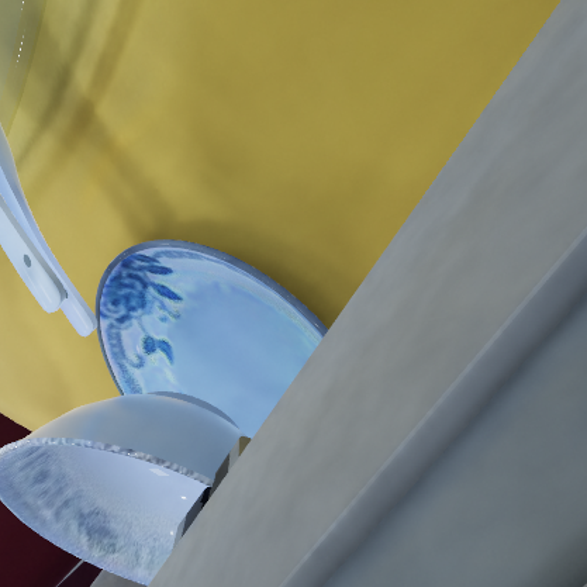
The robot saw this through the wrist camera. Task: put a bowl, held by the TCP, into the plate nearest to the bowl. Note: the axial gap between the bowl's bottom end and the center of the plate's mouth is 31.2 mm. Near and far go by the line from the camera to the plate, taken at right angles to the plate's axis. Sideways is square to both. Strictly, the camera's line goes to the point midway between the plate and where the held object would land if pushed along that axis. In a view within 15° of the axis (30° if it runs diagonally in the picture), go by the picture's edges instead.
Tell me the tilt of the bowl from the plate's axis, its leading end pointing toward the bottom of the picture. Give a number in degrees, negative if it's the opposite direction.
-21
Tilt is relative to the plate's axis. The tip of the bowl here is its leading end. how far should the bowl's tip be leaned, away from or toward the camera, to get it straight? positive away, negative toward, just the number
-8°
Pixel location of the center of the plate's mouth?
[218, 411]
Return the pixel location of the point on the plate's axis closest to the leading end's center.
[175, 453]
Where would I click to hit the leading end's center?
[185, 432]
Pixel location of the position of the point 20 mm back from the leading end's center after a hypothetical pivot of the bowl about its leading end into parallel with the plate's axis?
[151, 464]
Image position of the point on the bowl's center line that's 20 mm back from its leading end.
[169, 473]
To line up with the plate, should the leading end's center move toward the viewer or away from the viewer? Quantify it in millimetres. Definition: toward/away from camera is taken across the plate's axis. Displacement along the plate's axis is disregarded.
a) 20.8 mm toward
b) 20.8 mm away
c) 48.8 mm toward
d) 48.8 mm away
b
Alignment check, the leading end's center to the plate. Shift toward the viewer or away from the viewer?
away
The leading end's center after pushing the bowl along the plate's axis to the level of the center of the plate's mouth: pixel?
[230, 388]
